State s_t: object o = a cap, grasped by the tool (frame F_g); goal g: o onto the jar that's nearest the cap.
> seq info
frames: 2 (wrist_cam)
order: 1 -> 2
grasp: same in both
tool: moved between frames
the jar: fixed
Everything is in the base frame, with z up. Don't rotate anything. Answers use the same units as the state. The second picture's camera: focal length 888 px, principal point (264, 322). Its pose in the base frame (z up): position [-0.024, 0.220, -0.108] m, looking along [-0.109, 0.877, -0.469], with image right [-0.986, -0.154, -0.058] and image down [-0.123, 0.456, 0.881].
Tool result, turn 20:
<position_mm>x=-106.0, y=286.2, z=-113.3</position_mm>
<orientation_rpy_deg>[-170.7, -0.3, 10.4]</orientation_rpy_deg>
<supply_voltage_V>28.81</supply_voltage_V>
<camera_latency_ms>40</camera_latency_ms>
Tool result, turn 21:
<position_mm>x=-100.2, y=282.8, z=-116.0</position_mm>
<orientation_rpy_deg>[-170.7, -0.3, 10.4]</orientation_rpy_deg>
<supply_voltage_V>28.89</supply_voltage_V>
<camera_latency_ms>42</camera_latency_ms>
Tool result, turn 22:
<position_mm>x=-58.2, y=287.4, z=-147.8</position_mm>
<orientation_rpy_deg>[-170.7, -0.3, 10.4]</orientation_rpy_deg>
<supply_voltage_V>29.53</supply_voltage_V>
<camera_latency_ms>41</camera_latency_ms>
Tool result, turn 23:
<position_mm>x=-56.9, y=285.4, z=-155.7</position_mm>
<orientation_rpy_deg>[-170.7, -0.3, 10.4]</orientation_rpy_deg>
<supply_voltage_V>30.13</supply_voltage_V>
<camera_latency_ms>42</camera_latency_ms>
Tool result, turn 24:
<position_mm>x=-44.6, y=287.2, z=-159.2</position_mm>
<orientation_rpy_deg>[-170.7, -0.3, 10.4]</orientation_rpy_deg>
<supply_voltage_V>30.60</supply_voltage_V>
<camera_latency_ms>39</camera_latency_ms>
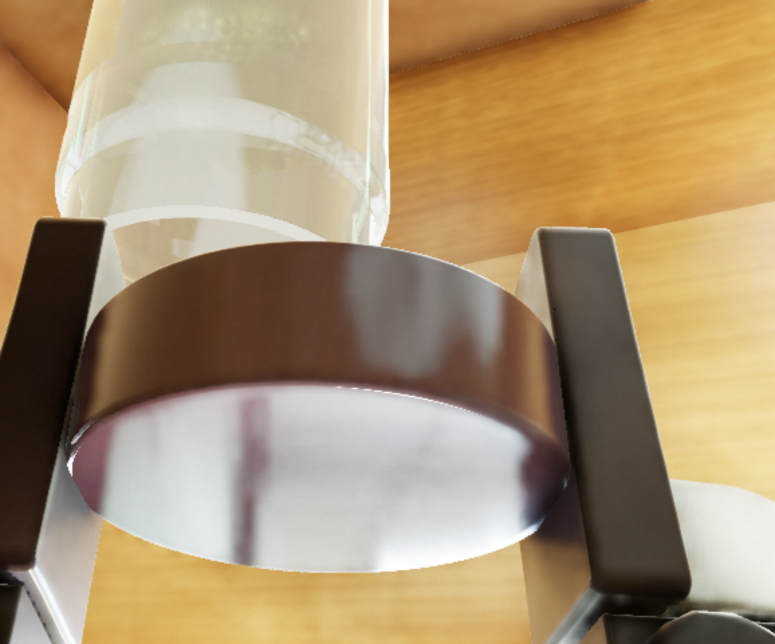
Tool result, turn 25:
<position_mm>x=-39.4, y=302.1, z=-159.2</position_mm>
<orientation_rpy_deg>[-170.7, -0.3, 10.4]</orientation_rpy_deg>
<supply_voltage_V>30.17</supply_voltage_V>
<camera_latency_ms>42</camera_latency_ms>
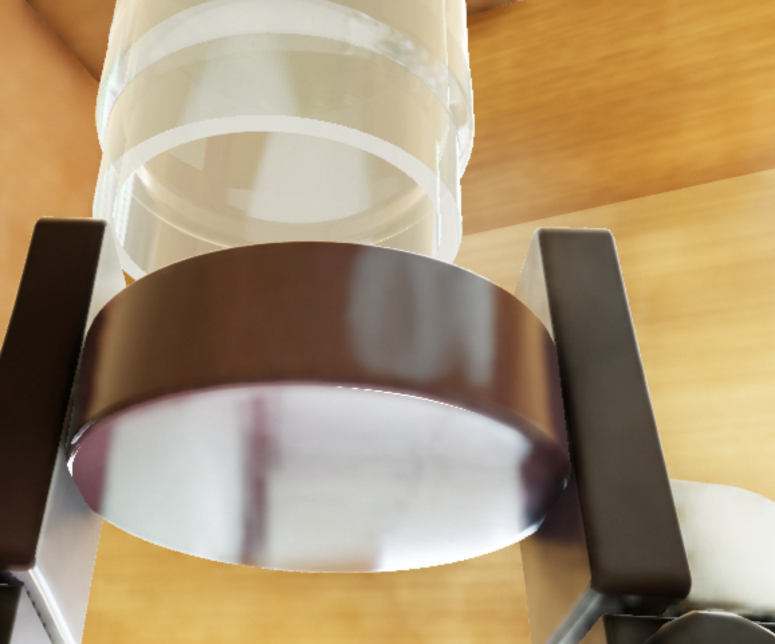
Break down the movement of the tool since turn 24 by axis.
x=5.2, y=14.9, z=0.0
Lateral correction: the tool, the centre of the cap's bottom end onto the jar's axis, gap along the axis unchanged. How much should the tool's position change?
x=4.5, y=1.7, z=0.0
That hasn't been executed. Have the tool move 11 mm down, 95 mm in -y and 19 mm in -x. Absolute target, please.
x=-58.4, y=207.1, z=-170.2
